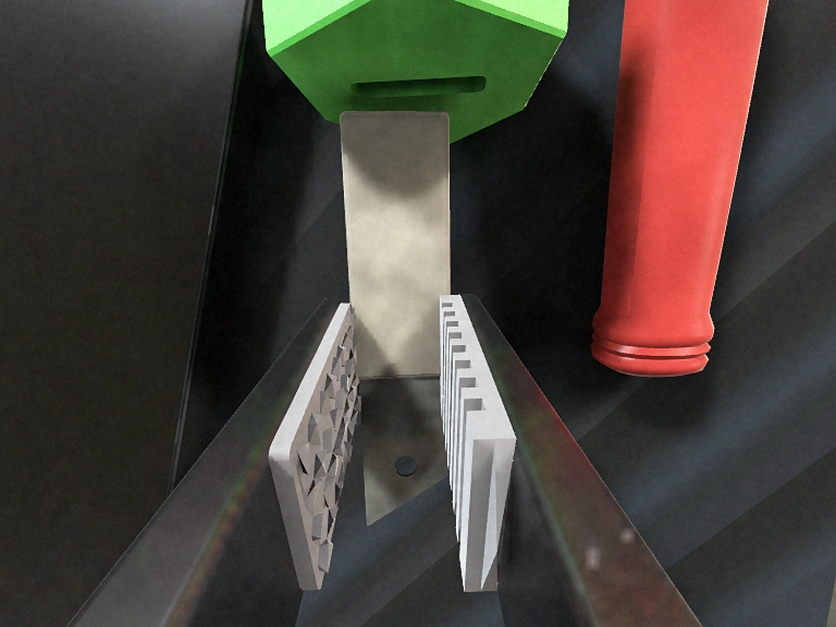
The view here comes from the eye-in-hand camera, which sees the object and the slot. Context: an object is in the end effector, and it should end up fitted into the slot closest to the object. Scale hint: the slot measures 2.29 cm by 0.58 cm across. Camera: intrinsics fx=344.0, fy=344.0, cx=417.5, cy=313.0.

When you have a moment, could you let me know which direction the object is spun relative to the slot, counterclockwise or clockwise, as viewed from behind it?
Clockwise

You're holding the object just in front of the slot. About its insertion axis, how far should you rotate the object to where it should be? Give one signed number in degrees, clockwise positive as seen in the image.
-8°

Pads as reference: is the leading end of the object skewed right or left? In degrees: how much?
right, 1°

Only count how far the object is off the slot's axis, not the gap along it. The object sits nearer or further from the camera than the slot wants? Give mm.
Further, 3.0 mm.

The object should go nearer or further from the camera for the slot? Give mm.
Nearer, 3.0 mm.

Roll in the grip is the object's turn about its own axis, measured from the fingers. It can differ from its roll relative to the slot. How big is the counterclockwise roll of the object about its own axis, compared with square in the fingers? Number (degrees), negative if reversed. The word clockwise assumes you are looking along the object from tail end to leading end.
-3

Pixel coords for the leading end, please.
(396, 105)

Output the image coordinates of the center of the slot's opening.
(418, 87)

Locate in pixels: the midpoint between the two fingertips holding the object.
(402, 350)

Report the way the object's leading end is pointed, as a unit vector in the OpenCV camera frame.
[0.00, -0.99, -0.17]

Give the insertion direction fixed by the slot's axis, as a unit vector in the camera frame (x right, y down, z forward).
[-0.02, -0.98, -0.17]

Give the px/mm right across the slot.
5.8

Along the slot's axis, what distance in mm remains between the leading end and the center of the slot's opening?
1.6 mm

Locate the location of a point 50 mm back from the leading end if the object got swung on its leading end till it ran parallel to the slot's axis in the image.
(404, 370)

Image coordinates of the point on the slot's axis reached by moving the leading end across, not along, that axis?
(418, 97)

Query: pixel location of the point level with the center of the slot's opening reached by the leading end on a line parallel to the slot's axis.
(396, 95)
